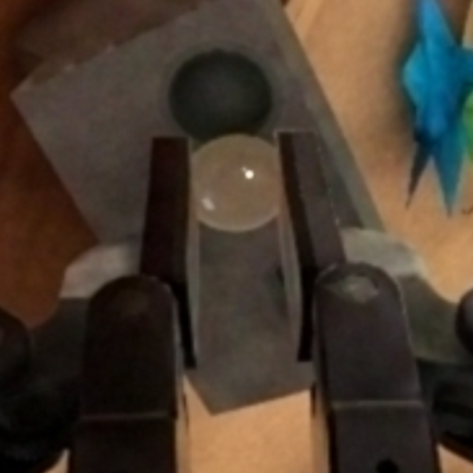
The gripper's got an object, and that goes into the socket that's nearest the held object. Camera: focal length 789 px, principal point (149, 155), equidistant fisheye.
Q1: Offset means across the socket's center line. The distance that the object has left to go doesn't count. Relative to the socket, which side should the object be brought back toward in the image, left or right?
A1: Left
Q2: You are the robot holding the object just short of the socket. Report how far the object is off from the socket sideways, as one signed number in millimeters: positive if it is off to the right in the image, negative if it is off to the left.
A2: +6.8 mm
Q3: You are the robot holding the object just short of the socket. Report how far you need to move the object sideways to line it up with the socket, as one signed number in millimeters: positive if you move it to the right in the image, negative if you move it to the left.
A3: -6.8 mm
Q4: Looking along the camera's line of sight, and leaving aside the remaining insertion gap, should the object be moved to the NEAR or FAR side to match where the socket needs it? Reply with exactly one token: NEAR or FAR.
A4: NEAR
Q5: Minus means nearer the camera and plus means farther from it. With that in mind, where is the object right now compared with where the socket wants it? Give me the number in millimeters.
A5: +4.4 mm
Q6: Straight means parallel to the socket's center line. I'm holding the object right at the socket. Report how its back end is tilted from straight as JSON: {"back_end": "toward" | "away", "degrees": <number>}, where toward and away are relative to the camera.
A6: {"back_end": "away", "degrees": 6}
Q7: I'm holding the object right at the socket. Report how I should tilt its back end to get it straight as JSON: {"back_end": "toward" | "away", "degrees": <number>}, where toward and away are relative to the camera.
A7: {"back_end": "toward", "degrees": 6}
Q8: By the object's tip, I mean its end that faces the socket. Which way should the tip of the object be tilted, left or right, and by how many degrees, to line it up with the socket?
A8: Right, 10 degrees
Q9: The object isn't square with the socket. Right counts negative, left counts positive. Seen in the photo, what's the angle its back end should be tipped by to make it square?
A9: 10°
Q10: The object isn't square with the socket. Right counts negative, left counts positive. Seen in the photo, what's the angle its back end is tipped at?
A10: -10°
